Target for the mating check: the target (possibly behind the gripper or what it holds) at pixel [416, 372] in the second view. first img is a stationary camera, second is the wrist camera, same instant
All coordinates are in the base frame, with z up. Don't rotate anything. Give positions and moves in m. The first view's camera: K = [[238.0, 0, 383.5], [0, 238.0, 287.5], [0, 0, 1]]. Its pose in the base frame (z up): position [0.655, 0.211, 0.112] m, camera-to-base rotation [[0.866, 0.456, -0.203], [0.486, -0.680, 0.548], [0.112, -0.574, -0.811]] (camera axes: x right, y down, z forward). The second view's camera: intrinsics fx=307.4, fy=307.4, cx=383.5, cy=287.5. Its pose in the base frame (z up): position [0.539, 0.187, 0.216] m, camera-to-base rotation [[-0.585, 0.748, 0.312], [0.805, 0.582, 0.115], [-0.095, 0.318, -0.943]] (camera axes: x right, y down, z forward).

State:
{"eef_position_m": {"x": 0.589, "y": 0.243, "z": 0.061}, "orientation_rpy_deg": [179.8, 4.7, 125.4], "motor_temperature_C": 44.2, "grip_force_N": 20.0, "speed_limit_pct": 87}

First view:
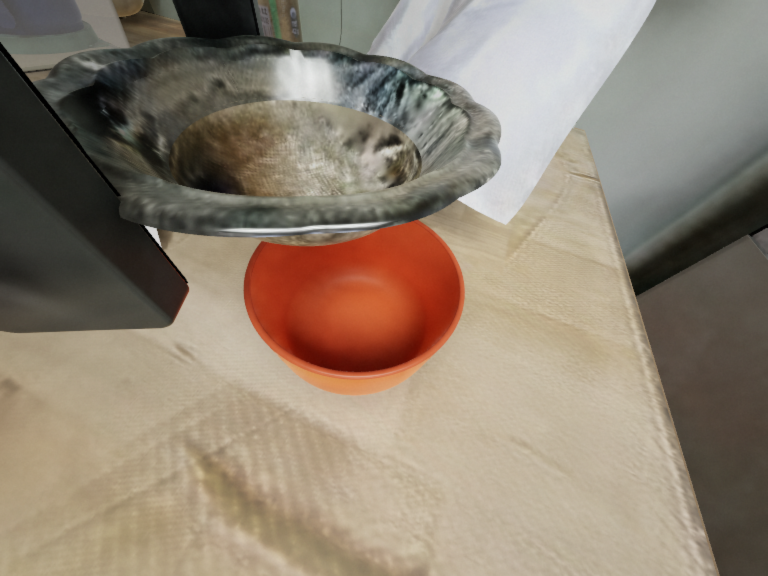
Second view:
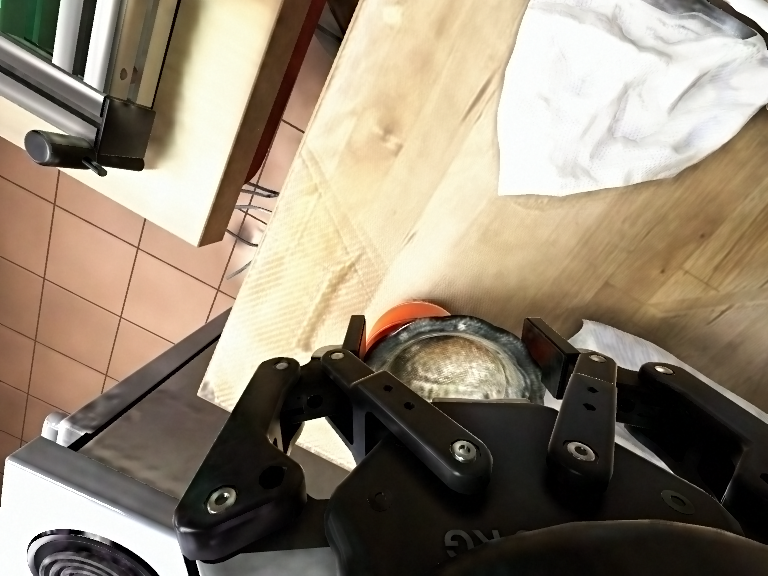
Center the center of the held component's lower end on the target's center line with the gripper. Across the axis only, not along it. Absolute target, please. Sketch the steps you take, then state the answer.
Now at {"x": 0.589, "y": 0.243, "z": 0.061}
Move by {"x": 0.019, "y": -0.003, "z": 0.000}
x: 0.589 + 0.019 = 0.608
y: 0.243 - 0.003 = 0.240
z: 0.061 + 0.000 = 0.061
So: {"x": 0.608, "y": 0.240, "z": 0.061}

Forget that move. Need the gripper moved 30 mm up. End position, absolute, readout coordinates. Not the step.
{"x": 0.589, "y": 0.243, "z": 0.091}
